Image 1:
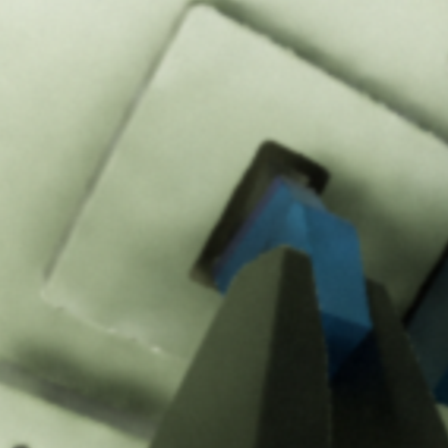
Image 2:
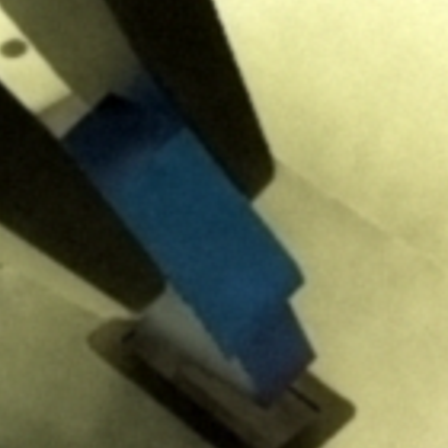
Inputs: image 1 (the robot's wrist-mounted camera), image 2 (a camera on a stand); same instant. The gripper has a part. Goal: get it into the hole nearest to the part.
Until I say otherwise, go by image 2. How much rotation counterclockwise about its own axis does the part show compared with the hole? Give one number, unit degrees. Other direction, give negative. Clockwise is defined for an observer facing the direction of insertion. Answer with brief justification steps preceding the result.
Across its leading end, its midline runs from [196, 368] to [246, 317]
Matched to the hole, that would run from [196, 368] to [246, 317]
So it's rolled about 0°
So: 0

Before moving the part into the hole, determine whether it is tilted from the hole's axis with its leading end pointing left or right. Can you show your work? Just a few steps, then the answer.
Leading end at [221, 343]
20 mm back along its center line: [137, 194]
If it were straight, that would be at [219, 181]
The difference has a component of 82.3 px left
At about 12.29 px/mm, that's 82.3 / 12.29 = 6.7 mm
Its back end leans asin(6.7 / 20) = 20° that way, so its leading end points right
So: right

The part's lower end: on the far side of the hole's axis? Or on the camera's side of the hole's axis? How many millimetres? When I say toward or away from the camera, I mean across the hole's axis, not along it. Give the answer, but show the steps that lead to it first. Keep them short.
Image 2: leading end at [221, 343], hole at [219, 375]
Image 1: leading end at [261, 231], hole at [260, 224]
Let g be the gap along the axis, d the offset away from image 2's camera, and s the offset to the right in image 2
s ≈ 0.2 mm
In image 2 it looks 2.9 mm out along the axis: 0.64 g + 0.77 d = 2.9
In image 1 it looks -0.5 mm across the axis (right is positive): -0.95 d + 0.32 s = -0.5
Solving: g = 3.8 mm, d = 0.6 mm
So: 0.6 mm to the far side

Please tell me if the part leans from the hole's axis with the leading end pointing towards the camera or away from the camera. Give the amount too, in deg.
0°
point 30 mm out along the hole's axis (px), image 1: [313, 292]
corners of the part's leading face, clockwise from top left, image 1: [278, 173], [313, 189], [246, 284], [210, 271]
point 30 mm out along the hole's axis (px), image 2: [215, 129]
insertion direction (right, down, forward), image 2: [0.11, 0.80, 0.58]
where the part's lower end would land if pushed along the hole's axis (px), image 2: [222, 370]
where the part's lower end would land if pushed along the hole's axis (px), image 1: [256, 224]
